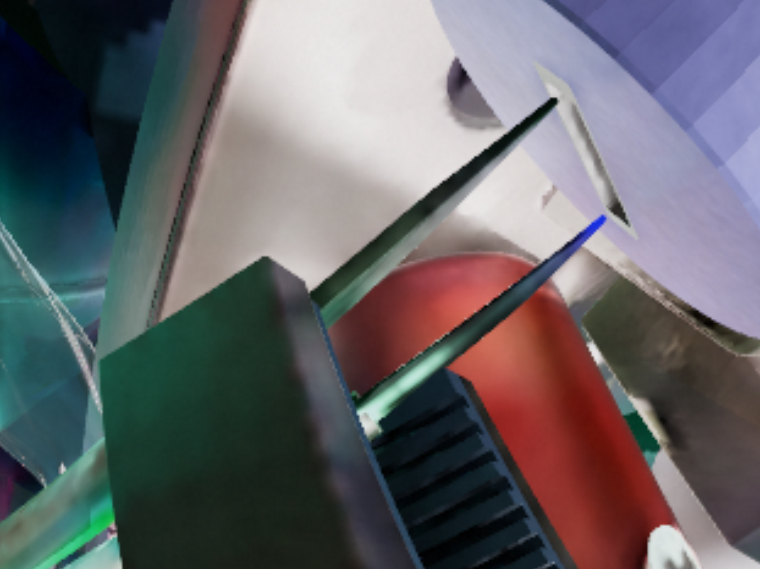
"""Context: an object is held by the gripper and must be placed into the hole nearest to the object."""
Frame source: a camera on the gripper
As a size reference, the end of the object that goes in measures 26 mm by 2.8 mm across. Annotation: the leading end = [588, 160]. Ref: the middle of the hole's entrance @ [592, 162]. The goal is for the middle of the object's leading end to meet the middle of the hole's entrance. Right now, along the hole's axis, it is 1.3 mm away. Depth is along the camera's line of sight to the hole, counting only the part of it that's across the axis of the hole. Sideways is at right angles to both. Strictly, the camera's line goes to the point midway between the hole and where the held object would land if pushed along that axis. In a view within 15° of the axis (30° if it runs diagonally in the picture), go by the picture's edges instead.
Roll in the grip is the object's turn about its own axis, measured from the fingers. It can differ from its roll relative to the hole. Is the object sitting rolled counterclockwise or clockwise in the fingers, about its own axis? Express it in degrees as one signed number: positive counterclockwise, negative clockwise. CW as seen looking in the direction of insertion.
-1
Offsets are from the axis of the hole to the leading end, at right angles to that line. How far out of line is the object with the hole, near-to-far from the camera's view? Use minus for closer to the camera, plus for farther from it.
-4.6 mm
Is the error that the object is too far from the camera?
No
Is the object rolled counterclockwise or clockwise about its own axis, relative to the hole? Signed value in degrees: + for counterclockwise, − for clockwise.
-2
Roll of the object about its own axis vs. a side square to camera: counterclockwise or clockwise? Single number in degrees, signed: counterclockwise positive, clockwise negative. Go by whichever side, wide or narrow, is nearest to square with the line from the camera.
34
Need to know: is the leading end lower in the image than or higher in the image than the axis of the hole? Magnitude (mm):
higher, 0.6 mm
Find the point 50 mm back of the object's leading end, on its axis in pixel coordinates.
[259, 433]
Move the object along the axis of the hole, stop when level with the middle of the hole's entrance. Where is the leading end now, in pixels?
[596, 153]
